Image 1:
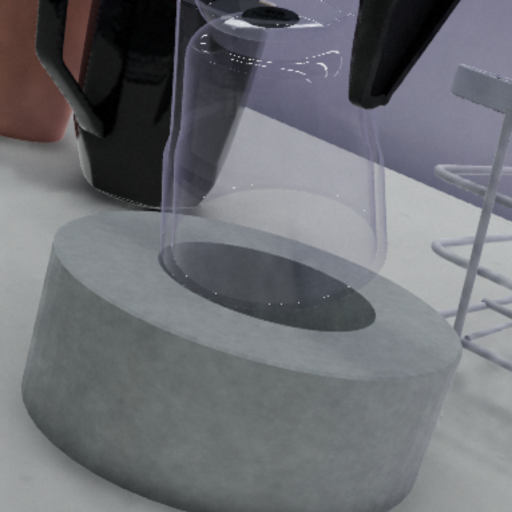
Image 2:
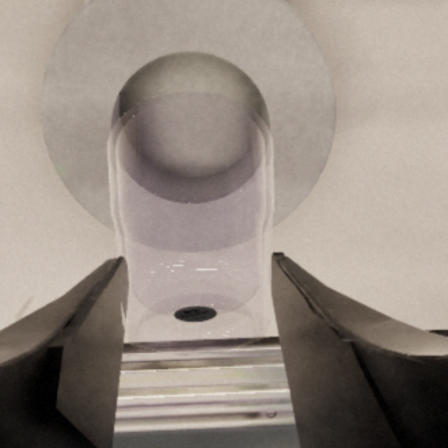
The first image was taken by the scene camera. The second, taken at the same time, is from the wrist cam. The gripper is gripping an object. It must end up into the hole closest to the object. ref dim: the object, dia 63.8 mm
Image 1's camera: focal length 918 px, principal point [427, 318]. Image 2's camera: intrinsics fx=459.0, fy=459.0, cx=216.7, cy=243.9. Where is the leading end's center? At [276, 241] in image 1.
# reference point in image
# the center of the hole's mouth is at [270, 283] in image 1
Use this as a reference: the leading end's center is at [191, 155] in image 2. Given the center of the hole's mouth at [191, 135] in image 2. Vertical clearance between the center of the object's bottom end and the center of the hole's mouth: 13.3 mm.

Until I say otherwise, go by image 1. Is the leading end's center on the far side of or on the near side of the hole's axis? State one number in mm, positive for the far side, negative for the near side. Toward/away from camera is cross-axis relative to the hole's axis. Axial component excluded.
-2.3
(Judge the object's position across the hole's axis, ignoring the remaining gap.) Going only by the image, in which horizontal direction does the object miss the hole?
Leftward
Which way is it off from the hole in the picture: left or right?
Left
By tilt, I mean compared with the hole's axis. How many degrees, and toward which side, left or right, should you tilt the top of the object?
13.5 degrees, right
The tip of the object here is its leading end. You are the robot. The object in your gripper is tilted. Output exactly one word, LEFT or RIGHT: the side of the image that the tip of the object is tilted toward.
RIGHT
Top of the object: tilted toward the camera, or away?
Toward
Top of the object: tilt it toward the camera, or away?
Away
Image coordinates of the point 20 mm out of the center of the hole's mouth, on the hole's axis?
[289, 220]
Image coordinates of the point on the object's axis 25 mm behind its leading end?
[275, 164]
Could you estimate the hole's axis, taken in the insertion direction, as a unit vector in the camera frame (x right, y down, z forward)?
[-0.32, 0.91, 0.28]
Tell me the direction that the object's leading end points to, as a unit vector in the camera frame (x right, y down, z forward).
[-0.10, 0.78, 0.62]
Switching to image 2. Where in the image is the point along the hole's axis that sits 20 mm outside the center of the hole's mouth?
[191, 155]
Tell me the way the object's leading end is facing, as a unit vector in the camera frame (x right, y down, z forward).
[-0.06, -0.86, 0.50]
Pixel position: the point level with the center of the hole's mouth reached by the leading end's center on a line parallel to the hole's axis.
[191, 142]
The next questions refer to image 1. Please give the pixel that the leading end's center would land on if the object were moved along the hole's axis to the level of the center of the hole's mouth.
[263, 284]
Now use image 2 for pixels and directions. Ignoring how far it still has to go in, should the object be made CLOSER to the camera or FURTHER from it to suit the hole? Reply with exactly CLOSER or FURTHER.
CLOSER
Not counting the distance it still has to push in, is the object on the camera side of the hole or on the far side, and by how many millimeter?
On the far side, 3.0 mm.
